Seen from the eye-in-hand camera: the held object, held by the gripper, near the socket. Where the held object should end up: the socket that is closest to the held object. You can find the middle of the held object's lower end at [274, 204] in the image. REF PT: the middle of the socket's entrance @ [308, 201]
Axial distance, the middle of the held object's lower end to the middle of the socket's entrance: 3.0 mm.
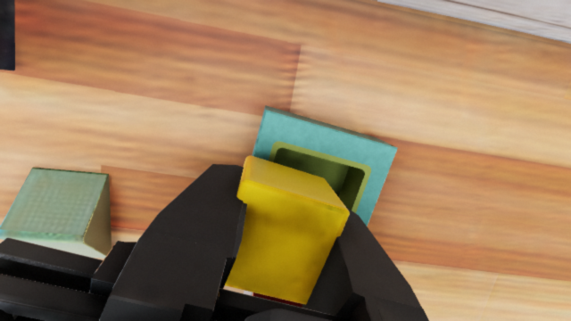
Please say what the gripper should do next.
Roll the held object 3° anticlockwise, as seen from its back end. Shift the held object 12 mm to the right and 3 mm further from the camera. Then guide it straight in.

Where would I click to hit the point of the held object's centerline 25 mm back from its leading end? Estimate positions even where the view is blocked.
[278, 240]

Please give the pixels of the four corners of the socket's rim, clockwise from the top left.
[278, 146], [366, 170], [336, 250], [253, 231]

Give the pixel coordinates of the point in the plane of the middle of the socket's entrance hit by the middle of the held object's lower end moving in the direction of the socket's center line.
[274, 201]
